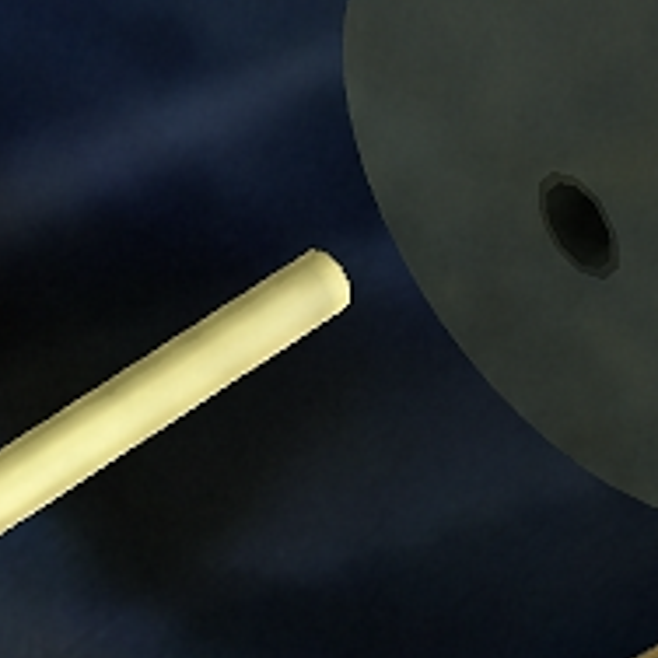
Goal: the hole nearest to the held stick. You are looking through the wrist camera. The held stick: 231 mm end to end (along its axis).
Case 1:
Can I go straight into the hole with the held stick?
Not yet. Tilt the held stick's back end 5 degrees away from the camera, pivoting on its leading end. Move the held stick 5 mm down in the image and 4 mm towards the camera. Then push it straight in.
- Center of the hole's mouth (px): x=578, y=225
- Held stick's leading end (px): x=327, y=279
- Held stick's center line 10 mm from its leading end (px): x=192, y=369
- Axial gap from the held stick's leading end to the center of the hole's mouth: 13 mm
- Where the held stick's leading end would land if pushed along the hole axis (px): x=497, y=166
